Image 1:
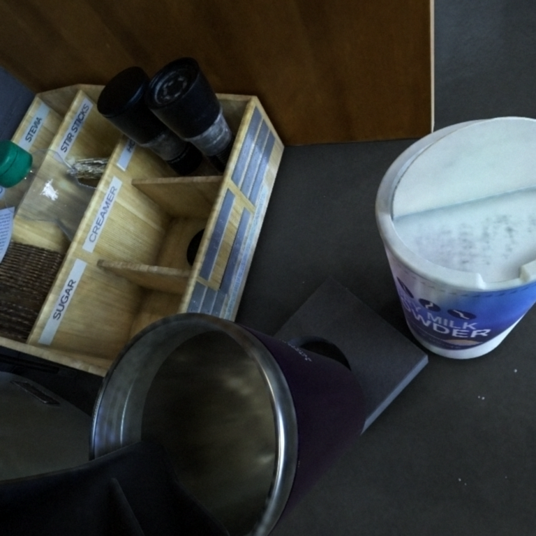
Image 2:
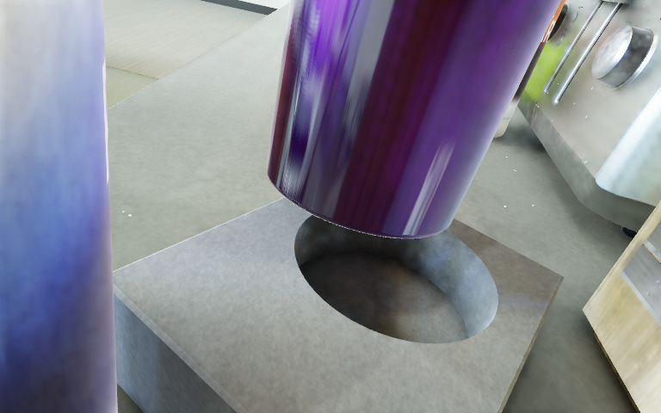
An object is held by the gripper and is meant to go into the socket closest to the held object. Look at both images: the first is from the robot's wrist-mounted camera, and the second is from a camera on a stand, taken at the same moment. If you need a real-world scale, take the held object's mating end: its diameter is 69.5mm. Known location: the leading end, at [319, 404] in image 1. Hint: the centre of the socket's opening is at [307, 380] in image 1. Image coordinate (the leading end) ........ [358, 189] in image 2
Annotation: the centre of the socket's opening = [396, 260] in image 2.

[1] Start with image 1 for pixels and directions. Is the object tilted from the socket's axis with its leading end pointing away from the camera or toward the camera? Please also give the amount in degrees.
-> toward, 1°

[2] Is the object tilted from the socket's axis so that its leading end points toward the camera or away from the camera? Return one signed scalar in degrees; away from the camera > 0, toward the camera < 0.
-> -1

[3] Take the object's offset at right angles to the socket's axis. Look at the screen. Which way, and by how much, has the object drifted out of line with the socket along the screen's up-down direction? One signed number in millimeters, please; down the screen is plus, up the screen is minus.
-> +14.8 mm

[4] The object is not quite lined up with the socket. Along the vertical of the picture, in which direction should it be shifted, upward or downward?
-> Upward

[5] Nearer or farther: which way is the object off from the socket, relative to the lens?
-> Nearer

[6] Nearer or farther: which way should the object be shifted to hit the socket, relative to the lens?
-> Farther

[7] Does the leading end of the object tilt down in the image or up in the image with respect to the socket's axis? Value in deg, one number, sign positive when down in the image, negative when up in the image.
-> -6

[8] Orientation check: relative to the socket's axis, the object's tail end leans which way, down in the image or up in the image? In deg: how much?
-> down, 6°

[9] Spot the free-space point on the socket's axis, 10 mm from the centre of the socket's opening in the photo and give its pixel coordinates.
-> [303, 378]

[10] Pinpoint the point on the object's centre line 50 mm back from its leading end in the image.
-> [293, 409]

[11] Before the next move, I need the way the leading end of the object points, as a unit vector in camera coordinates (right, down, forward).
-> [0.44, 0.27, 0.85]

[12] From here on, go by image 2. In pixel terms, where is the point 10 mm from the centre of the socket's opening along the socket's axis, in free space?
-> [405, 237]

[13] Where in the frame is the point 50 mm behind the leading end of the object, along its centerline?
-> [403, 44]

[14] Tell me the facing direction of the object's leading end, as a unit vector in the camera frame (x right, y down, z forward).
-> [-0.25, 0.87, 0.41]

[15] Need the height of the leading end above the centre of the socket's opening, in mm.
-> 15.7 mm

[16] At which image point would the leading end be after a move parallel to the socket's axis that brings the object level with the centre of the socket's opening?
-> [348, 225]

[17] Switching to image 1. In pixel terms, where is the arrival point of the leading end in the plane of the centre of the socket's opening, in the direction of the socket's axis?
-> [325, 405]
